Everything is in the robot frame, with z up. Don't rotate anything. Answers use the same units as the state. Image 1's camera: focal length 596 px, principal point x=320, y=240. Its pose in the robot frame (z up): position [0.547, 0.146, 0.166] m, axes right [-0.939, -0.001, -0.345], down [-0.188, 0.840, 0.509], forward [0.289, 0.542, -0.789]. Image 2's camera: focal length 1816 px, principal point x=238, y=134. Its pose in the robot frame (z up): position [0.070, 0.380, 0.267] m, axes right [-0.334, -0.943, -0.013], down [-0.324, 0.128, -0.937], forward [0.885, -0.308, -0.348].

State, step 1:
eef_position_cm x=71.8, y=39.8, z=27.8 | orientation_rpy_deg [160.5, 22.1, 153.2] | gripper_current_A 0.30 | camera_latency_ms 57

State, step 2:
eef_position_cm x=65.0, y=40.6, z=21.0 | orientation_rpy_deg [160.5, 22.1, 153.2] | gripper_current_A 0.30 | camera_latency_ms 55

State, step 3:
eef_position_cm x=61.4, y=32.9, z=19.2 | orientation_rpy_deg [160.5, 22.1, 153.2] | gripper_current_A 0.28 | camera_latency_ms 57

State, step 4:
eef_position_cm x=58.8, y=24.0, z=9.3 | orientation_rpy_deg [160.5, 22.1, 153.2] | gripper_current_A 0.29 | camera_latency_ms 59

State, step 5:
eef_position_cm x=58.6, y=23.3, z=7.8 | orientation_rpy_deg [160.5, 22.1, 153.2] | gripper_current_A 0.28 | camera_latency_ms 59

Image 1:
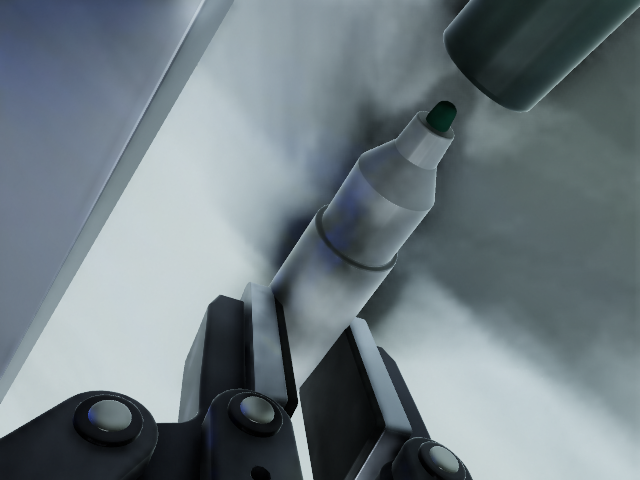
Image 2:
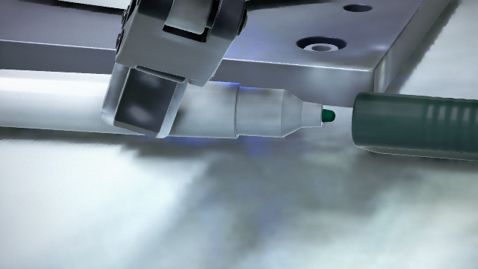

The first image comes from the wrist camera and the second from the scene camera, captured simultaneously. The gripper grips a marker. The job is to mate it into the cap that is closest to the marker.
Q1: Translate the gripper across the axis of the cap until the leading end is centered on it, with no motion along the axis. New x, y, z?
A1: x=58.6, y=23.3, z=7.8
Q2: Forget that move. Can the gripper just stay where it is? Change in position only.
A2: x=0.0, y=0.0, z=0.0
